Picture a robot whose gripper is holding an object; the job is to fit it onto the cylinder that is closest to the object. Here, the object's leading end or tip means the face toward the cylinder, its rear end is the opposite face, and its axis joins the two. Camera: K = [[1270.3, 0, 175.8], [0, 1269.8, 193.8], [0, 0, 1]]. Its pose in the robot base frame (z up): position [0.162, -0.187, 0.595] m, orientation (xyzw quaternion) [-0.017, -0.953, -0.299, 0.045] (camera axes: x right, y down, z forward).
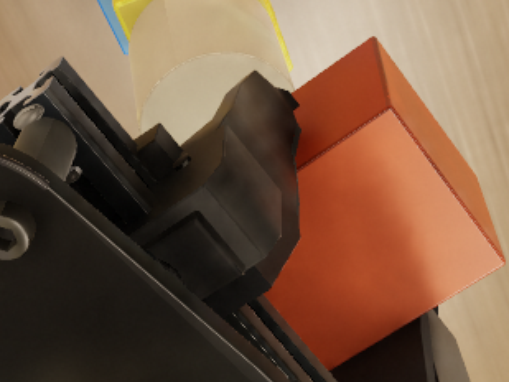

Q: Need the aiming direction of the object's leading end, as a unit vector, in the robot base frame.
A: [-0.16, 0.17, -0.97]
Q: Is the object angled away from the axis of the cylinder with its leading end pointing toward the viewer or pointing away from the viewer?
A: Away
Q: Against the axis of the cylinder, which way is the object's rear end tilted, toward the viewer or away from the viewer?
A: Toward
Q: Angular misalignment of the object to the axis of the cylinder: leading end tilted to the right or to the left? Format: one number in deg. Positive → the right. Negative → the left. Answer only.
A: 6
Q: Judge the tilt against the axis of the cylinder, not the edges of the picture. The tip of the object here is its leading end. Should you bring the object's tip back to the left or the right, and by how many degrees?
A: The left, 6°
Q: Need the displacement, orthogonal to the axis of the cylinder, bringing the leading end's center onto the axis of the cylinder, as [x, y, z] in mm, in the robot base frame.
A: [4.7, 1.4, 0.0]
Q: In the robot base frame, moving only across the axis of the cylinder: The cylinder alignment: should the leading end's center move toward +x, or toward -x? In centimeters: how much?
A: +x, 0.47 cm
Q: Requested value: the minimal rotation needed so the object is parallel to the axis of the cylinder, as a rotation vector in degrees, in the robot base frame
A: [-10, -9, 0]
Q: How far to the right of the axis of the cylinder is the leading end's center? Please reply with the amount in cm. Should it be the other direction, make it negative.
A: 0.49
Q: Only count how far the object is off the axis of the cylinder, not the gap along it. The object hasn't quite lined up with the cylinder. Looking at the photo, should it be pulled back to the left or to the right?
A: It should be pulled back to the left.
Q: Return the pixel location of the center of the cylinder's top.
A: (220, 124)
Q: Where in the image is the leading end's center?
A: (271, 210)
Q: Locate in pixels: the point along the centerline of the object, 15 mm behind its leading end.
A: (272, 253)
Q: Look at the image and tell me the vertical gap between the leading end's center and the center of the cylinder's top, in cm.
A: 2.97 cm
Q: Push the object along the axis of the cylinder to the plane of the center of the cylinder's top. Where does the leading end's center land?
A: (246, 116)
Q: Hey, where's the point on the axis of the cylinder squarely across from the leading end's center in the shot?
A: (242, 219)
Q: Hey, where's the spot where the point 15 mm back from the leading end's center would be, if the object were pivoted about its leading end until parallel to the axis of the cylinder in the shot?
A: (286, 267)
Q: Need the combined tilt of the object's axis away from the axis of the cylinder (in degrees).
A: 13°
